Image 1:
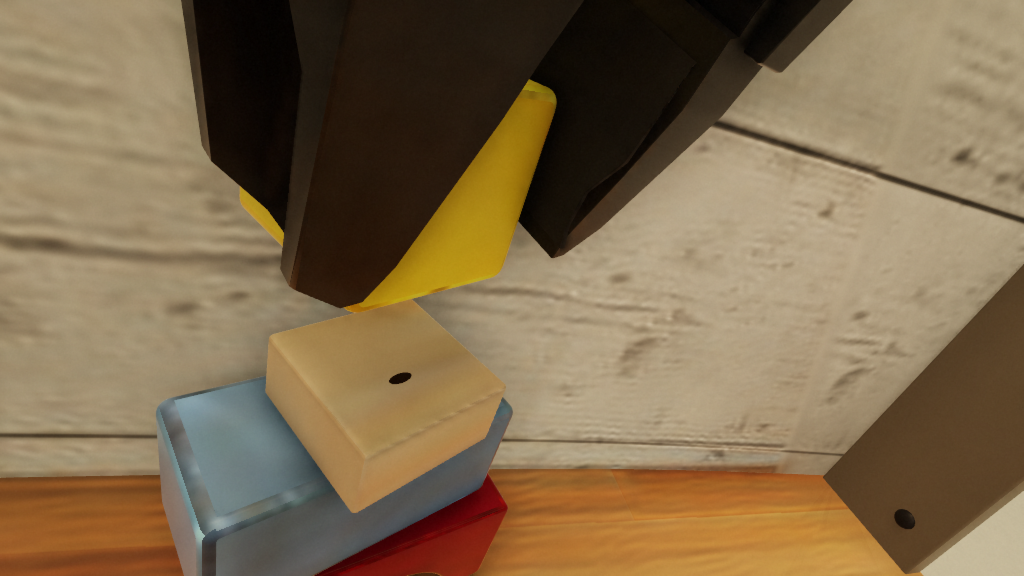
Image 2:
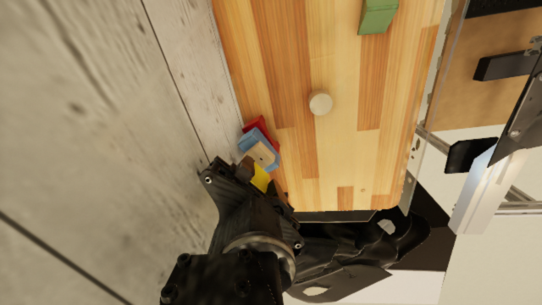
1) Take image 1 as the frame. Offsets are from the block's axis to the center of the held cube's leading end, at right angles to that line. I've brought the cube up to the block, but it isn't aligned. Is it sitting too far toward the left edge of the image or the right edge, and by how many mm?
The left edge, 6.7 mm
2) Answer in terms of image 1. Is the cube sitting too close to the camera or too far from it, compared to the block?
Too far
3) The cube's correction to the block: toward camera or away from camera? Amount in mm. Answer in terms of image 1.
Toward camera, 2.5 mm.
